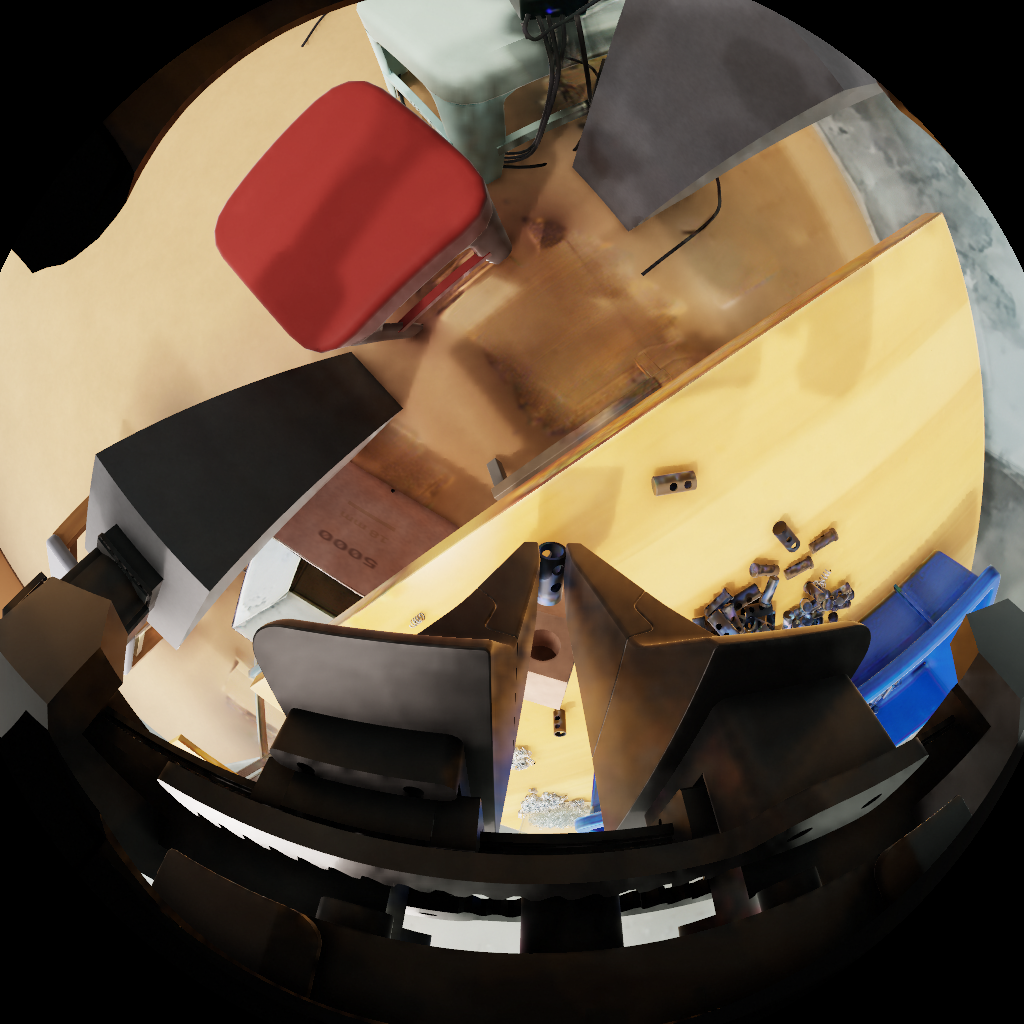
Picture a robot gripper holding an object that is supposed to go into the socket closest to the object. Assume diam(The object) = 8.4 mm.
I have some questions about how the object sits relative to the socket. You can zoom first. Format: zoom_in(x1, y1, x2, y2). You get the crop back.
zoom_in(450, 530, 620, 700)
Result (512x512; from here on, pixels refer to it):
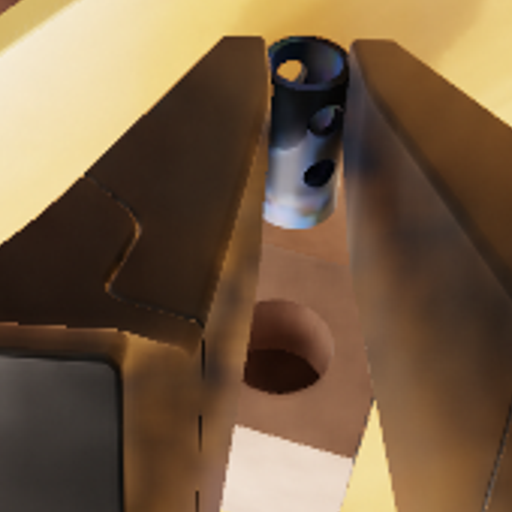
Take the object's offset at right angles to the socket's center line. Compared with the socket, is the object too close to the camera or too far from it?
Too far
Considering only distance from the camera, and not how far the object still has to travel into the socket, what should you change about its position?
Move it closer to the camera
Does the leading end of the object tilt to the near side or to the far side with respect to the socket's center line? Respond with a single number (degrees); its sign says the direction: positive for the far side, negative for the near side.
-8
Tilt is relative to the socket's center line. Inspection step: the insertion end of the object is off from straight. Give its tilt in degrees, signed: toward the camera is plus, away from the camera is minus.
8°
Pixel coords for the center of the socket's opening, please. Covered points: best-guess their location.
(278, 345)
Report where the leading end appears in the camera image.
(294, 202)
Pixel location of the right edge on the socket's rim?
(333, 351)
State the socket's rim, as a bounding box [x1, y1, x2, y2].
[222, 299, 333, 394]
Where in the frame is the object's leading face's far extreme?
(298, 174)
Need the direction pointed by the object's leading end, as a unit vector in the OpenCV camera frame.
[-0.01, 0.85, 0.53]
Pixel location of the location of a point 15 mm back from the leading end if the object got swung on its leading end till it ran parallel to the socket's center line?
(305, 103)
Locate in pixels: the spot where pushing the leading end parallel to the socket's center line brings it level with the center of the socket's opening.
(285, 277)
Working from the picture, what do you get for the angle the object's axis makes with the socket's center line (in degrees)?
9 deg
